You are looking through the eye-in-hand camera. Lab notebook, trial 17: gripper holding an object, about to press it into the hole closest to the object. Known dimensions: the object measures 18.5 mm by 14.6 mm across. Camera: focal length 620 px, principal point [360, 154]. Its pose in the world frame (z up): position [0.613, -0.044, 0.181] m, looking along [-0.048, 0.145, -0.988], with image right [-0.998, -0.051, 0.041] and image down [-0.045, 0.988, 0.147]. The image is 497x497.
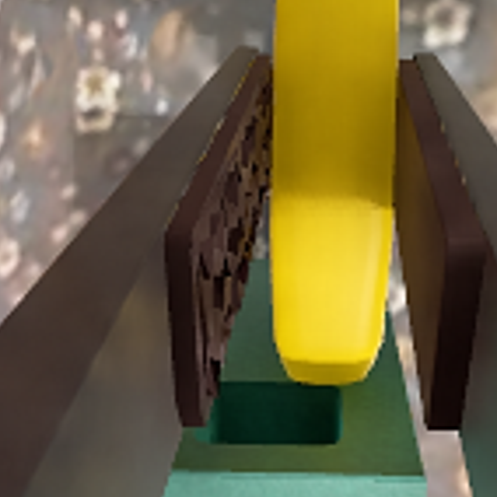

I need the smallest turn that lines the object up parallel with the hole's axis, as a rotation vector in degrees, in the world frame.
[-2, 0, -1]

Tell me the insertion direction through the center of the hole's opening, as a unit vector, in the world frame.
[0.00, 1.00, 0.00]

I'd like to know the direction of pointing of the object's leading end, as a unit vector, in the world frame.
[-0.02, 1.00, 0.03]

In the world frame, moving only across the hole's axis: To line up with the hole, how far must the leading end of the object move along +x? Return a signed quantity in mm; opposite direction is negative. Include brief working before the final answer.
Move right ≈ -8.1 mm, along [-1.00, 0.00, -0.03]
Move to the far side ≈ -8.5 mm, along [0.03, 0.00, -1.00]
x: -8.1 × -1.0 + -8.5 × 0.03 = 7.8 mm
So: 7.8

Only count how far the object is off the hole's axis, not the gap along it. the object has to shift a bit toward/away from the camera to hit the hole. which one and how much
toward, 8.5 mm

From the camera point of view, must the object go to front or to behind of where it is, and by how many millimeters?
To front, 8.5 mm
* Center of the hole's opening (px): [272, 410]
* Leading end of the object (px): [327, 368]
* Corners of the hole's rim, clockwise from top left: [213, 380], [342, 383], [342, 446], [189, 443]
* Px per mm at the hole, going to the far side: 3.8
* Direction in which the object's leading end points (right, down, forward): [-0.03, 0.99, 0.12]
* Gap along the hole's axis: 2.2 mm
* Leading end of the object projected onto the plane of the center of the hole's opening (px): [326, 381]
